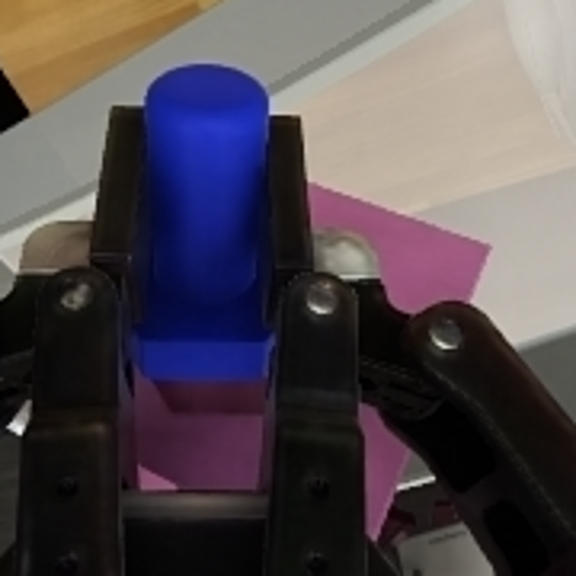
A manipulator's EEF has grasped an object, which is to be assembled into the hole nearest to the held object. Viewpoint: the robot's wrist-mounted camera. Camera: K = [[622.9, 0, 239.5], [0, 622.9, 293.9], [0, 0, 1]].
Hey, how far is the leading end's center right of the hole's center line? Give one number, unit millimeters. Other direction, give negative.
-4.7

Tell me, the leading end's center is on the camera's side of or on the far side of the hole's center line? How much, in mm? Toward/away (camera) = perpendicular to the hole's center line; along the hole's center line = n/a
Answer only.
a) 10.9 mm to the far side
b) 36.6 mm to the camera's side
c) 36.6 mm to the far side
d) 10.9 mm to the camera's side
d

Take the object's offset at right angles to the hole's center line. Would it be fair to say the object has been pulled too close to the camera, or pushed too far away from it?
pulled

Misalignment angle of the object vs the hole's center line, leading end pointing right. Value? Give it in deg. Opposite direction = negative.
0
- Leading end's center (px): (204, 308)
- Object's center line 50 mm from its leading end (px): (207, 121)
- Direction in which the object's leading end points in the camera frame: [-0.05, 0.71, 0.71]
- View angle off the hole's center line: 40 degrees
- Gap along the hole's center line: 28.1 mm
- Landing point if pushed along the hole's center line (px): (202, 379)
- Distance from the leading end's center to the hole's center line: 11.9 mm
